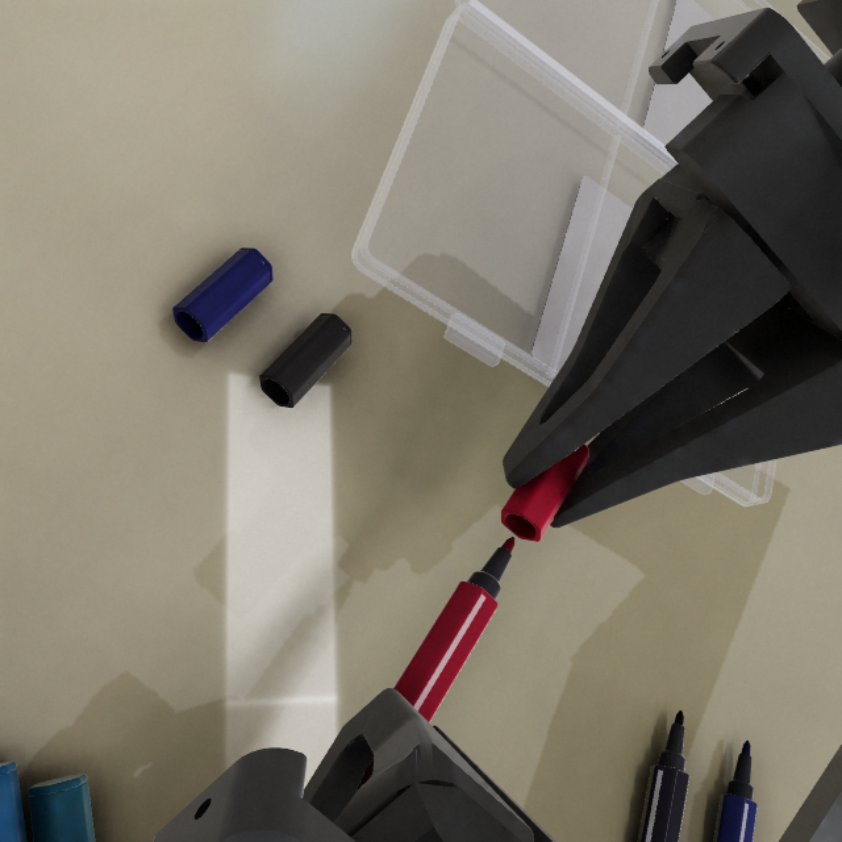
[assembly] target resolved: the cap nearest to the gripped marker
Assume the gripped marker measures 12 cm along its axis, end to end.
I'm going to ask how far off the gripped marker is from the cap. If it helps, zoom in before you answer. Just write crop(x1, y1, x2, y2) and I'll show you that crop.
crop(430, 510, 590, 670)
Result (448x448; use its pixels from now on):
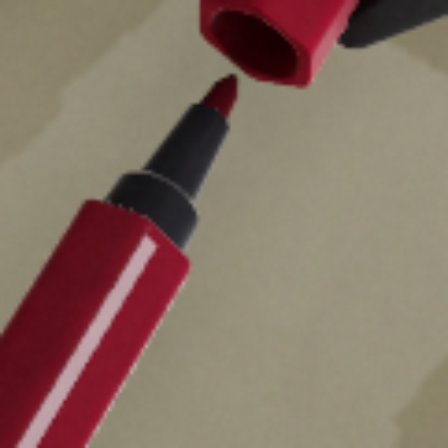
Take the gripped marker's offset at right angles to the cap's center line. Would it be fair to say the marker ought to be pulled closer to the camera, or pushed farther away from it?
pulled
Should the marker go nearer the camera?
Yes
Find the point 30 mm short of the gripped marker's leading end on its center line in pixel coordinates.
[57, 368]
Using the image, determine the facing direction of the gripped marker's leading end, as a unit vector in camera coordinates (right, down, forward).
[0.51, -0.69, 0.51]
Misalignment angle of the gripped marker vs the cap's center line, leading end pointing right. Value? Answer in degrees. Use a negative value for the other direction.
-0.8
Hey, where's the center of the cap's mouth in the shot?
[253, 44]
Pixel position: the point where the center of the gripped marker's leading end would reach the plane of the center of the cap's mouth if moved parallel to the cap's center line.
[249, 52]
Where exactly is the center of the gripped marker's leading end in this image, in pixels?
[235, 74]
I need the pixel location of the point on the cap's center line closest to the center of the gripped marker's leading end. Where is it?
[239, 66]
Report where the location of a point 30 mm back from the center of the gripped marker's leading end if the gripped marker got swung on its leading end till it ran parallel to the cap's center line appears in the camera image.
[51, 367]
